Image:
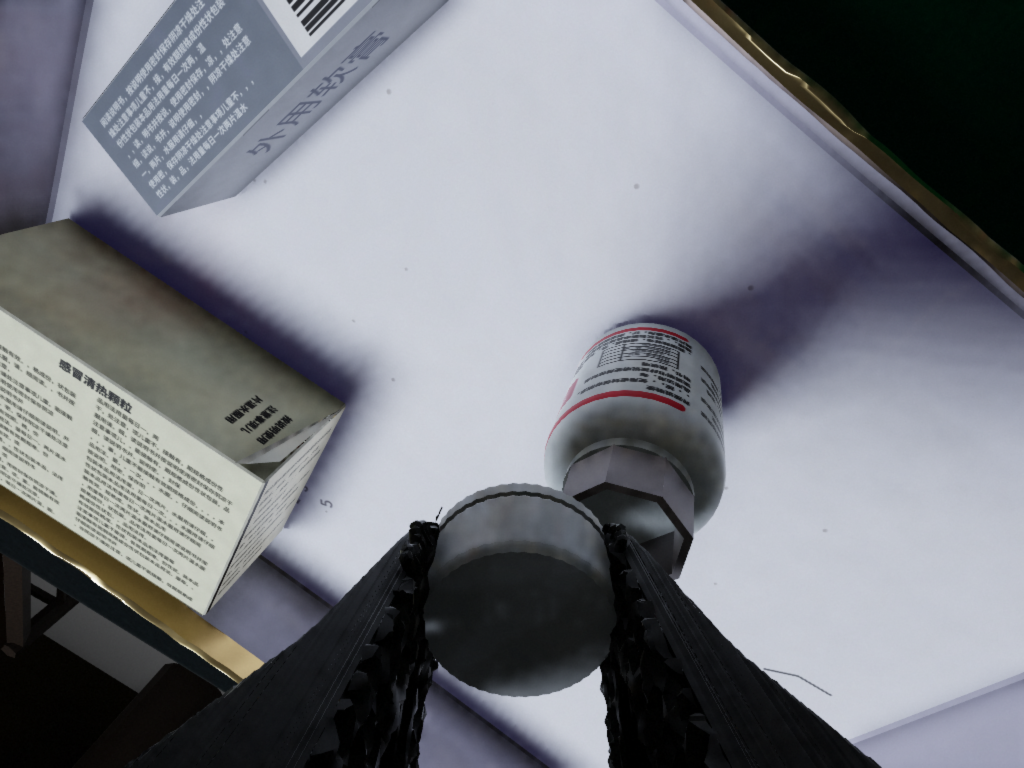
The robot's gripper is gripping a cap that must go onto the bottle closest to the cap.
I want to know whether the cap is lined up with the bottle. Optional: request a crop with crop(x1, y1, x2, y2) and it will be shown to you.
crop(290, 248, 810, 768)
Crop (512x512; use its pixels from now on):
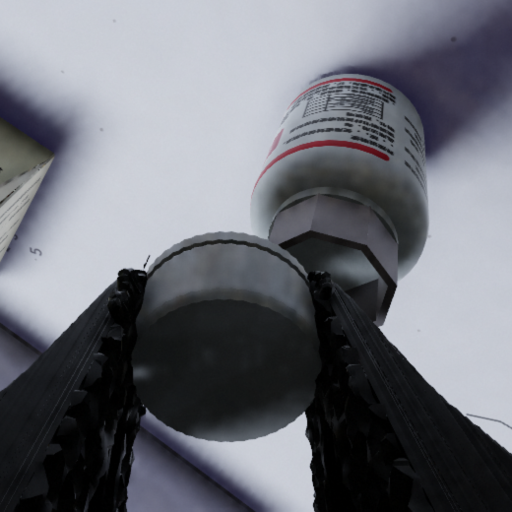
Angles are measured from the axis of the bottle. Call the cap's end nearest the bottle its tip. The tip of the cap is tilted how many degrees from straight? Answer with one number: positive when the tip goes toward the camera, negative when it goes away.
-7°
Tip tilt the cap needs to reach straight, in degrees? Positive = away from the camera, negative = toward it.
-7°
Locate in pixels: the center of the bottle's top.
(324, 287)
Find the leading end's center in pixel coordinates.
(226, 304)
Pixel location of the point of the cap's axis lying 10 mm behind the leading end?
(225, 348)
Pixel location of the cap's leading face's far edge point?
(213, 371)
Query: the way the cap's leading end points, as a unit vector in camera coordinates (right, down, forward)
[0.03, -0.40, 0.92]
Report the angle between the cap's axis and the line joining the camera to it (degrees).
40
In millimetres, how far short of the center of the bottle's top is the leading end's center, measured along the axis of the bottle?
9 mm
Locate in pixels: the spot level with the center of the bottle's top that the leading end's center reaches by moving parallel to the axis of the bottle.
(238, 271)
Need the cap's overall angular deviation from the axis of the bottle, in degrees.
15
